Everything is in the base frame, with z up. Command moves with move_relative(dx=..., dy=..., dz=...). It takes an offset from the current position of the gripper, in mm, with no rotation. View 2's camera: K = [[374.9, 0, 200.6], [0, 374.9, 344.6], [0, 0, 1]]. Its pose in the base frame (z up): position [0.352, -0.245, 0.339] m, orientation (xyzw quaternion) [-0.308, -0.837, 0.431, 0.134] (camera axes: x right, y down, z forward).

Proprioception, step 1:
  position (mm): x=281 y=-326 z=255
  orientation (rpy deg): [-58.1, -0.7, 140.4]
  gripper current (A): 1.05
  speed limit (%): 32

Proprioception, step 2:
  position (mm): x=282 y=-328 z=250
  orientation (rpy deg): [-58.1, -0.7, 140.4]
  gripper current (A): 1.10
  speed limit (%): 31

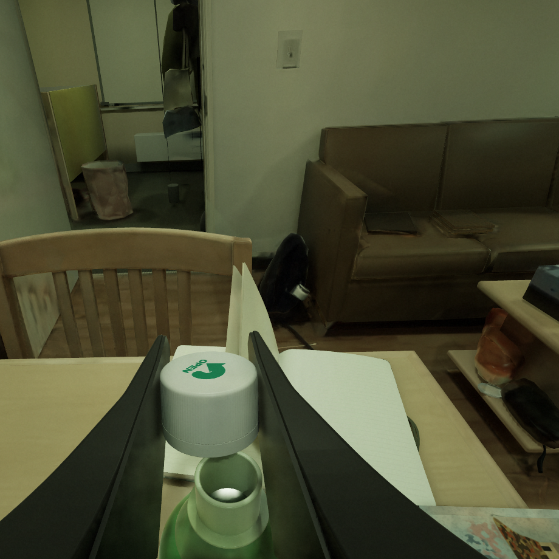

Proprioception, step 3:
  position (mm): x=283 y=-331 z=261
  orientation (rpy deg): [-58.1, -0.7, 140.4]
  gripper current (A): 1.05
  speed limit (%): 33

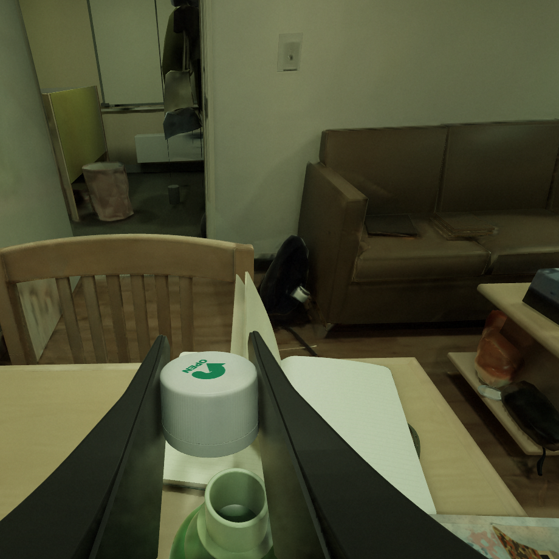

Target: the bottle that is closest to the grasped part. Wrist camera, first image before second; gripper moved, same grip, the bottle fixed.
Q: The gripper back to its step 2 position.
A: move_relative(dx=-1, dy=3, dz=-11)
